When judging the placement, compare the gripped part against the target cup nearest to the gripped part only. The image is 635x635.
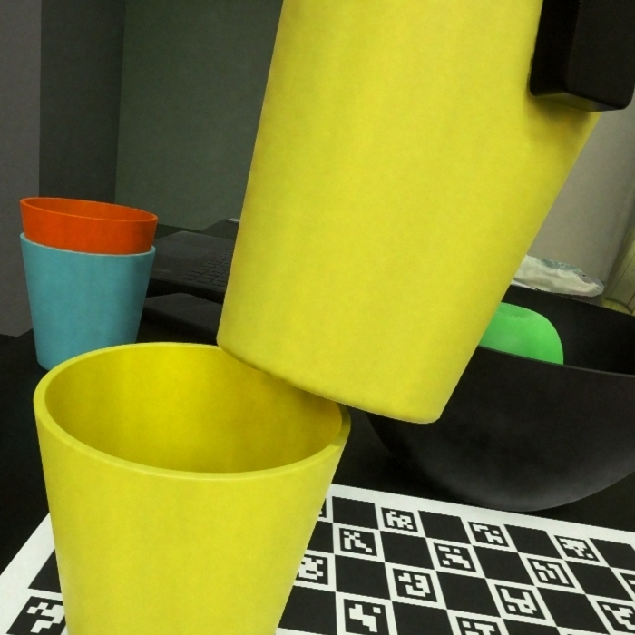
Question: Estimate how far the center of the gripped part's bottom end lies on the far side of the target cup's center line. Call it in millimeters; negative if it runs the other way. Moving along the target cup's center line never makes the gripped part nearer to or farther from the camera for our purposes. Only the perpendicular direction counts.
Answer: -2

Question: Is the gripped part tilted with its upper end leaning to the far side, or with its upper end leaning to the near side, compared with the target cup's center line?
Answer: Far side

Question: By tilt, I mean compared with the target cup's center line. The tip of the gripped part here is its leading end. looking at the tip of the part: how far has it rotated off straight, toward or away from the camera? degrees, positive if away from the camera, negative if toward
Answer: -13.6°

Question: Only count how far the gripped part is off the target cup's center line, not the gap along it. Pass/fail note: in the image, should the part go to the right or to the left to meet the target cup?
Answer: To the left

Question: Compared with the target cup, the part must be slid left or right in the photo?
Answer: Left

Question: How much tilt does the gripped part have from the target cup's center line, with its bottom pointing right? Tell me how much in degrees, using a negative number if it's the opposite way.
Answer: -10.2

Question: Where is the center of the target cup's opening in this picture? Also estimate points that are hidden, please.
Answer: [201, 393]

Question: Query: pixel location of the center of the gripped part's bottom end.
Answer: [324, 382]

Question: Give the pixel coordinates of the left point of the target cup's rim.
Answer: [57, 372]

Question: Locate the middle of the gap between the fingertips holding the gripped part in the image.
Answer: [420, 164]

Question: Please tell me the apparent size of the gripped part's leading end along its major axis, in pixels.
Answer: 233 px

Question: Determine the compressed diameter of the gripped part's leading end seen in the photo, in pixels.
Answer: 27 px

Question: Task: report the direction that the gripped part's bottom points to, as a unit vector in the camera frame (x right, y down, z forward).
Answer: [-0.33, 0.94, 0.07]

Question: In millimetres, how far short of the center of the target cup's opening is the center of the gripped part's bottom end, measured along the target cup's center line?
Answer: 9 mm

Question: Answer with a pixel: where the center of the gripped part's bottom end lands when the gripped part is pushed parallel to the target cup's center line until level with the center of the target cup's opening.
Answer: [318, 414]

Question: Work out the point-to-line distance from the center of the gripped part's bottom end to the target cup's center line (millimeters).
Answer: 30 mm
